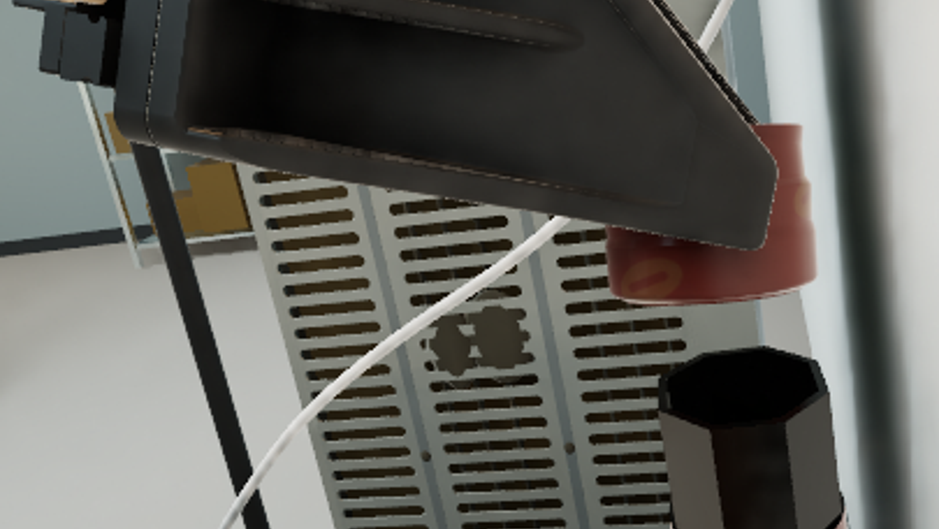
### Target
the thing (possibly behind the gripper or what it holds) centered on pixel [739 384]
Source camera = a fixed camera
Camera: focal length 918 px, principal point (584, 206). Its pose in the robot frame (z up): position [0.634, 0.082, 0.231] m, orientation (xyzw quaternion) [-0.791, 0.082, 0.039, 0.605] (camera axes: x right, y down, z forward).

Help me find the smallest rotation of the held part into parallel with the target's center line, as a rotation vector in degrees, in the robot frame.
[15, -5, 0]
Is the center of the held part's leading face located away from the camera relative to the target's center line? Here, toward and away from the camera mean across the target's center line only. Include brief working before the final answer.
Leading end at (713, 293), target at (739, 384)
Gap along the axis ≈ 13.0 mm
Pushed straight on, it lands at (723, 369)
Its miss has a component of 16.9 px away from the camera
Scale that way ≈ 2.98 px/mm
Offset = 16.9 / 2.98 = 5.7 mm
Answer: yes
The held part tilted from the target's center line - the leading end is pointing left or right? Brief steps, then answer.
Leading end at (713, 293)
10 mm back along its center line: (707, 228)
If it were straight, that would be at (704, 232)
The difference has a component of 3.0 px right
At about 6.59 px/mm, that's 3.0 / 6.59 = 0.5 mm
Its upper end leans asin(0.5 / 10) = 3° that way, so its leading end points left
Answer: left
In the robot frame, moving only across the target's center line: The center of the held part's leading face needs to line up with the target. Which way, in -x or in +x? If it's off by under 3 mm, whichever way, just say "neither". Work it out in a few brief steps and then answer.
Move right ≈ 2.2 mm, along [0.98, -0.18, 0.00]
Move away from the camera ≈ -5.7 mm, along [0.18, 0.98, 0.00]
x: 2.2 × 0.98 + -5.7 × 0.18 = 1.1 mm
Answer: neither
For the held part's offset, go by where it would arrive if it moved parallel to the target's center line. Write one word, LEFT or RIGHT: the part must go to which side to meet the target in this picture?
RIGHT
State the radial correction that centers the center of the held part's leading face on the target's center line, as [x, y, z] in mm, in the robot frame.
[1.1, -6.0, 0.0]
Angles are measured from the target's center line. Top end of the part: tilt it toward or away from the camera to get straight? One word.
toward
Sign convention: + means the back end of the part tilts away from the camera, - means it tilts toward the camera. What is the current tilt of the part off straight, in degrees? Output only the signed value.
+16
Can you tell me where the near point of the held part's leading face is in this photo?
(715, 305)
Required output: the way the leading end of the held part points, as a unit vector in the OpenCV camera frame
[0.09, 1.00, 0.00]
